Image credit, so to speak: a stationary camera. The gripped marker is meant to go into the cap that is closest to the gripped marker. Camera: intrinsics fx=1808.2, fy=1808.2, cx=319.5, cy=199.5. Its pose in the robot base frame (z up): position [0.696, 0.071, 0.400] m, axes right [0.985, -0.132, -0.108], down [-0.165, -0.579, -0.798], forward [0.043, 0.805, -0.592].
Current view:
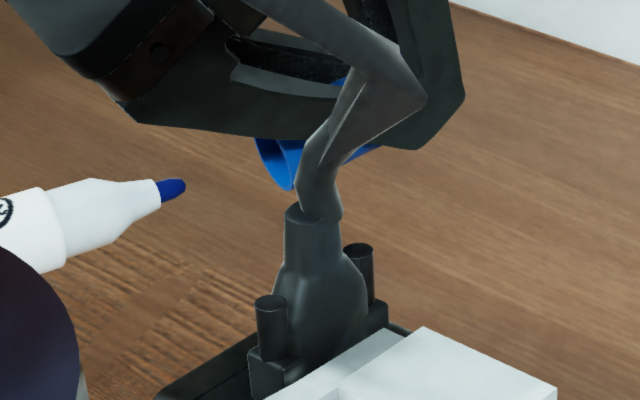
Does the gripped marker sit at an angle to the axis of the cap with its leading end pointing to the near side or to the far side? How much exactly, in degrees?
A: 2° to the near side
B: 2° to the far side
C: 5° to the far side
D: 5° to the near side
C

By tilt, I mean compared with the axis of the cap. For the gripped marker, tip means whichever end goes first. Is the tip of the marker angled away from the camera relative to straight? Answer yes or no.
yes

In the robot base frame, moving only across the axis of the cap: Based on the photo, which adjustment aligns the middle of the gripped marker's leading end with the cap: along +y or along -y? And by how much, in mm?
-y, 3.4 mm

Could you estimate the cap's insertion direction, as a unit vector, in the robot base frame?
[0.93, 0.37, 0.06]

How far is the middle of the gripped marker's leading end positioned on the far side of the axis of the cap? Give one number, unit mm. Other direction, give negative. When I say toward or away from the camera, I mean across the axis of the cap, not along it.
3.0

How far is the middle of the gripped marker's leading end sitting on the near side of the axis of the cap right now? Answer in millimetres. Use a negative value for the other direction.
-3.0

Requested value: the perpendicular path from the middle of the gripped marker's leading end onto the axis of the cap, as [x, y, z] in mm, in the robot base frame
[1.4, -3.4, 0.3]

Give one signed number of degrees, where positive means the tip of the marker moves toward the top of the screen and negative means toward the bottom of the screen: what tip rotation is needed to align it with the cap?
7

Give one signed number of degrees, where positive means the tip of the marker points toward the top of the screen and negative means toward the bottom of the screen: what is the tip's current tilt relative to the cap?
-7

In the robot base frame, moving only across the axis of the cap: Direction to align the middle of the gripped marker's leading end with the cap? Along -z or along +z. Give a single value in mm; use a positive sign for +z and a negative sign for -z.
0.3
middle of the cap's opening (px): (271, 155)
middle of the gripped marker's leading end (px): (185, 184)
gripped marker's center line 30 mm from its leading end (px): (37, 230)
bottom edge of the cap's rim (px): (287, 187)
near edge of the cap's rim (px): (281, 150)
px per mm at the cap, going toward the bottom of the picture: 5.3
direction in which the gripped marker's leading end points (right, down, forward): [0.87, -0.29, 0.39]
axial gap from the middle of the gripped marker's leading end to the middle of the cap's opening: 16.9 mm
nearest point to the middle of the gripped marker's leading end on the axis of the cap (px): (194, 192)
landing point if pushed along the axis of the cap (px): (263, 147)
